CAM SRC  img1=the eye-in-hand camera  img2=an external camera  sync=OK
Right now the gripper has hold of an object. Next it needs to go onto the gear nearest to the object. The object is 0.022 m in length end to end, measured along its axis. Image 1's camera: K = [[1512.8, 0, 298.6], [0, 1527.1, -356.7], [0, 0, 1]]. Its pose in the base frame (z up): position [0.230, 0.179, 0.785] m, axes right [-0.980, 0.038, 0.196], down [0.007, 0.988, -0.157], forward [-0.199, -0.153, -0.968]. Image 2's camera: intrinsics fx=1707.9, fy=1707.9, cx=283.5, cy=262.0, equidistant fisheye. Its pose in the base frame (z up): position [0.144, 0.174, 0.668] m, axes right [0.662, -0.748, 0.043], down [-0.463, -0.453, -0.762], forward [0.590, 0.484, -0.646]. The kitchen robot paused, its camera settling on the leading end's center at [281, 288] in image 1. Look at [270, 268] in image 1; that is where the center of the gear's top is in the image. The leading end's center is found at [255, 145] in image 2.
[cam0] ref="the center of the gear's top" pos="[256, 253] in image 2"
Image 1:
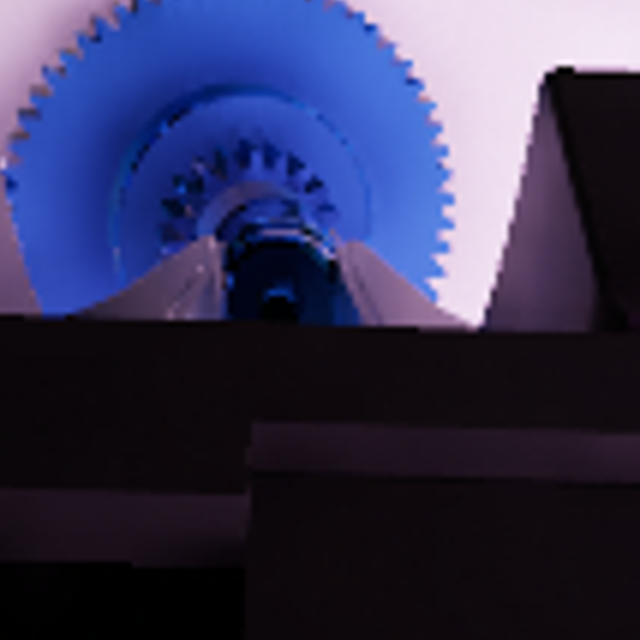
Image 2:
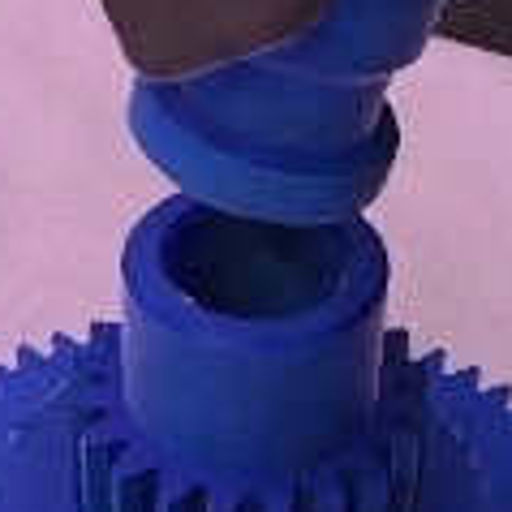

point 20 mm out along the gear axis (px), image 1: [305, 315]
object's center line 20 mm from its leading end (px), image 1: [278, 312]
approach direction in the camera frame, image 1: [-0.20, 0.16, 0.97]
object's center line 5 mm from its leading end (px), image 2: [281, 68]
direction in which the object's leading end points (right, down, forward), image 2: [-0.28, 0.77, 0.58]
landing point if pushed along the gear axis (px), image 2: [251, 248]
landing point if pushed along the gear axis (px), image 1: [269, 272]

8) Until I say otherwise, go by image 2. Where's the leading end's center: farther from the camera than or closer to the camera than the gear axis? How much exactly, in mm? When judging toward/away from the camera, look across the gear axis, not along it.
0 mm

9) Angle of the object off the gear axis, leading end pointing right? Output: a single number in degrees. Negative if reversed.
-13

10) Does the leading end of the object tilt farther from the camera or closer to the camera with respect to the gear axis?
closer

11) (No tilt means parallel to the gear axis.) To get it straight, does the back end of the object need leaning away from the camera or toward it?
Toward the camera
